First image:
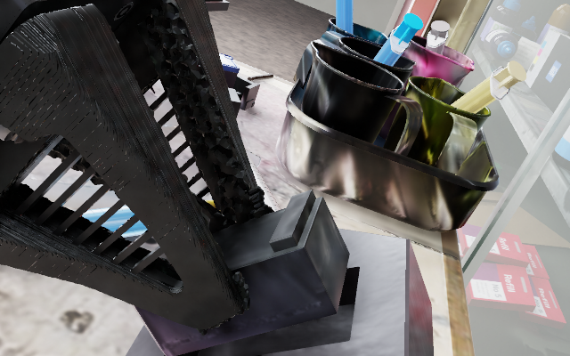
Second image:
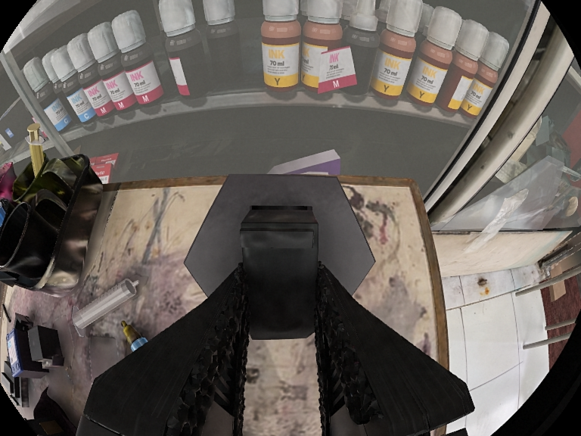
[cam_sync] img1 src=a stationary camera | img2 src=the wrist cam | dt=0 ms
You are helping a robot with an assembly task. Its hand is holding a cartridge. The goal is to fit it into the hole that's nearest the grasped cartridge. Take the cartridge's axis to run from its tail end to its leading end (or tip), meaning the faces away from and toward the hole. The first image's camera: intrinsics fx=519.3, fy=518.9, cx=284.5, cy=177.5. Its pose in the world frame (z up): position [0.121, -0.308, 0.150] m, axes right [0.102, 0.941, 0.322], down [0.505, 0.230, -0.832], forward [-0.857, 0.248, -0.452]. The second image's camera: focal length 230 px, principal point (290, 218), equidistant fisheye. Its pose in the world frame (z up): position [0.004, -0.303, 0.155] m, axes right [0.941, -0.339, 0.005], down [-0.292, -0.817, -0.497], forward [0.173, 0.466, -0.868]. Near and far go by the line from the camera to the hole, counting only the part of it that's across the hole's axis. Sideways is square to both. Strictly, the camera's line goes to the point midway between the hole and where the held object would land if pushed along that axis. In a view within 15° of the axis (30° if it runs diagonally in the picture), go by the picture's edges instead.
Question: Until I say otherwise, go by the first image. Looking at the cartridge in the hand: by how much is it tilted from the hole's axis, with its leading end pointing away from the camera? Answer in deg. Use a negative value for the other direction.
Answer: -7
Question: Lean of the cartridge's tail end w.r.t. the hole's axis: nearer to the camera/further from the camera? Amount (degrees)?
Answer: further, 7°
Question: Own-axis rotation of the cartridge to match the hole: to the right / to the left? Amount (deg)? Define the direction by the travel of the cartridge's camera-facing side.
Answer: left, 1°
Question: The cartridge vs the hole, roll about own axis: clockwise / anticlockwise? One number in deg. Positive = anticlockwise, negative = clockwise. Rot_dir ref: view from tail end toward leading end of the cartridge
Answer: 1
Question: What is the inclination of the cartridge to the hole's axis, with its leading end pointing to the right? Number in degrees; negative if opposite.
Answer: 1
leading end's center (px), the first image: (252, 306)
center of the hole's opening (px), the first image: (258, 316)
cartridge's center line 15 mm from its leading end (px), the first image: (228, 263)
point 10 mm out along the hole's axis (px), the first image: (244, 290)
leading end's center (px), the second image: (282, 268)
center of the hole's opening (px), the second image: (282, 265)
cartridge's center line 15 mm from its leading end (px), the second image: (282, 285)
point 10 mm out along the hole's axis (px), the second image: (283, 273)
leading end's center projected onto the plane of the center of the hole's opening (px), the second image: (282, 265)
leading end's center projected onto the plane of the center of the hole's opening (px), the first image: (258, 317)
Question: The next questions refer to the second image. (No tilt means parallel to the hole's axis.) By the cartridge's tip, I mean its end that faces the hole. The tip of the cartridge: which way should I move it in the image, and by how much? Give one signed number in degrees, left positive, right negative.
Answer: 6°
